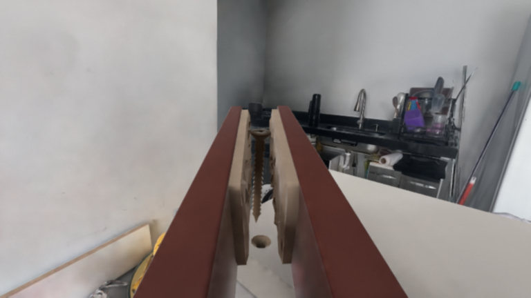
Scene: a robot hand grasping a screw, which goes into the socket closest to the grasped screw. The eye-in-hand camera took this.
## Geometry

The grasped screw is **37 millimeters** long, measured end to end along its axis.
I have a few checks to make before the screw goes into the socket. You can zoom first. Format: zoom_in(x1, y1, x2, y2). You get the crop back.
zoom_in(200, 140, 330, 270)
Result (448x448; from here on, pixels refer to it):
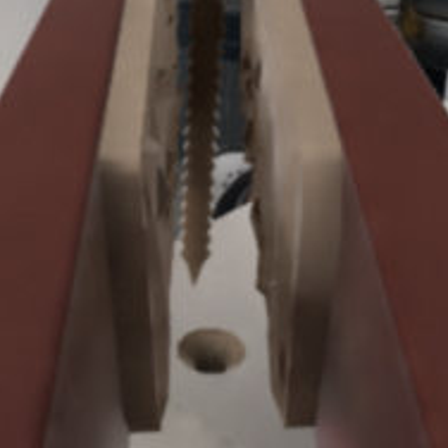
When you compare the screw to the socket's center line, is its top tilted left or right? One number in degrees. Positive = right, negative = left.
0
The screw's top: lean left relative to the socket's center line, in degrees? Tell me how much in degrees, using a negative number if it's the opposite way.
0
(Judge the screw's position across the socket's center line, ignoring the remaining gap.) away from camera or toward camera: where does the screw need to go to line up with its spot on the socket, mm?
toward camera, 2 mm
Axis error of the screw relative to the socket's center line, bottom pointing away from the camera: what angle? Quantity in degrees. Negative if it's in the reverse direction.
6
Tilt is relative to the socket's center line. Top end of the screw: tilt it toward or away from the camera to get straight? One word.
away
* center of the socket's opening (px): (211, 349)
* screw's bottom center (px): (193, 287)
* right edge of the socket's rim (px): (240, 351)
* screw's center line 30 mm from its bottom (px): (206, 35)
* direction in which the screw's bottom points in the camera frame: [-0.06, 0.94, 0.33]
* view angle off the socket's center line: 52°
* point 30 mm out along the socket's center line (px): (225, 95)
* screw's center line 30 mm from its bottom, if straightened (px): (205, 26)
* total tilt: 6°
